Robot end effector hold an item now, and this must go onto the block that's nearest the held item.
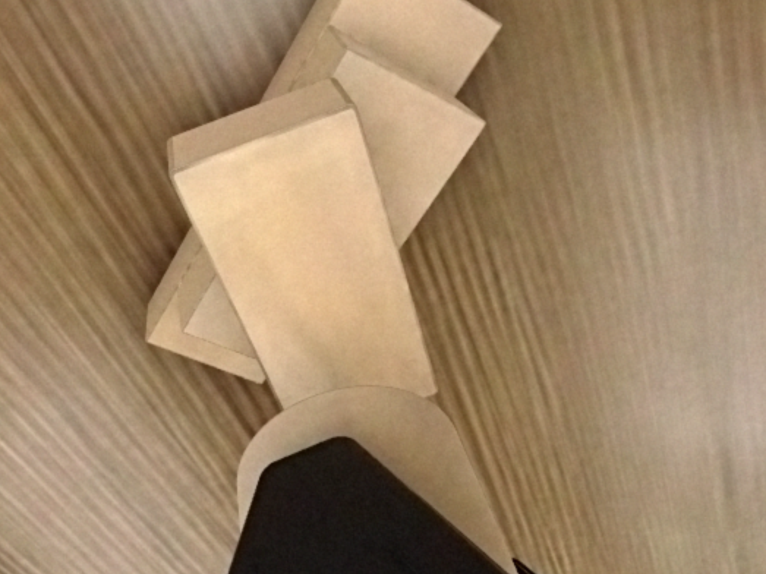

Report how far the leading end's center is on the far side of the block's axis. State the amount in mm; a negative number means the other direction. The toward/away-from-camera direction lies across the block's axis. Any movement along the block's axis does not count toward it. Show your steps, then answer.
Leading end at (348, 469), block at (321, 296)
Gap along the axis ≈ 35.5 mm
Pushed straight on, it lands at (303, 318)
Its miss has a component of 14.7 px further from the camera
Scale that way ≈ 4.81 px/mm
Offset = 14.7 / 4.81 = 3.1 mm
So: 3.1
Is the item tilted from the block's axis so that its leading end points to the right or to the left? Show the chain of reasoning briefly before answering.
Leading end at (348, 469)
10 mm back along its center line: (364, 530)
If it were straight, that would be at (367, 529)
The difference has a component of 3.2 px to the left
At about 8.35 px/mm, that's 3.2 / 8.35 = 0.4 mm
Its back end leans asin(0.4 / 10) = 2° that way, so its leading end points to the right
So: Right
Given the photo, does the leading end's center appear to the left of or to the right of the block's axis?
Left
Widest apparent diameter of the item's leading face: 226 px
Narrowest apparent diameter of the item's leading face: 153 px
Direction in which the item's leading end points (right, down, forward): [-0.12, -0.54, 0.83]
